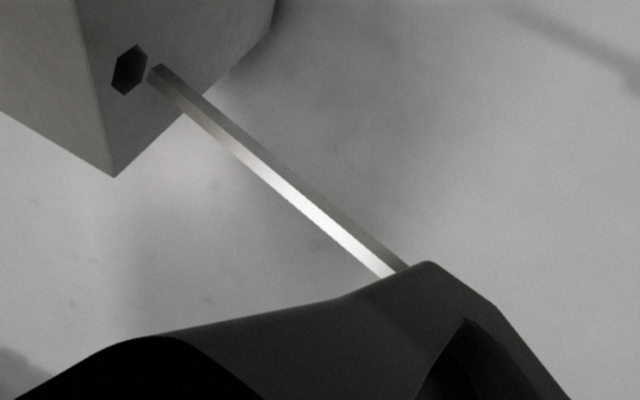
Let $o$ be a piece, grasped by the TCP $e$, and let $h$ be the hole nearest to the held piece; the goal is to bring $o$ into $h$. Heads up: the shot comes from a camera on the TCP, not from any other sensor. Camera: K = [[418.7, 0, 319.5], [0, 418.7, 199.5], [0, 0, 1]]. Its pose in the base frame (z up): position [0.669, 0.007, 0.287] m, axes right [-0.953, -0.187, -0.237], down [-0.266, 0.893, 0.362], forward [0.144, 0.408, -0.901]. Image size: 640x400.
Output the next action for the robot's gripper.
Tilt the piece's rear end 8.5 deg toward the top of the picture and 9.8 deg further from the camera, pivoting on its leading end. Move the piece 1.9 mm toward the bottom of the picture and 1.9 mm further from the camera. Then guide it straight in.

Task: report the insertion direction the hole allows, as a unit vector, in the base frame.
[0.96, -0.28, 0.00]

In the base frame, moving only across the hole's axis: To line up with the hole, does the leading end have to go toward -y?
No

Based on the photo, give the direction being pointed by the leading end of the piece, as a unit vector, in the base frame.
[0.92, -0.34, -0.21]

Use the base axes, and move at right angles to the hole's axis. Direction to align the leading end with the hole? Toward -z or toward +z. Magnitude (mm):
1.0 mm -z
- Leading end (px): (157, 74)
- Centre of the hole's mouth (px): (130, 70)
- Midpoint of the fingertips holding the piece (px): (442, 301)
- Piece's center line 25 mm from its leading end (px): (253, 155)
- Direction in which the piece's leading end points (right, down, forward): [-0.76, -0.63, 0.18]
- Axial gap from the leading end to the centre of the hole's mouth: 6.0 mm
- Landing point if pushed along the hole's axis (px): (130, 59)
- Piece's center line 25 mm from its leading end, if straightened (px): (270, 141)
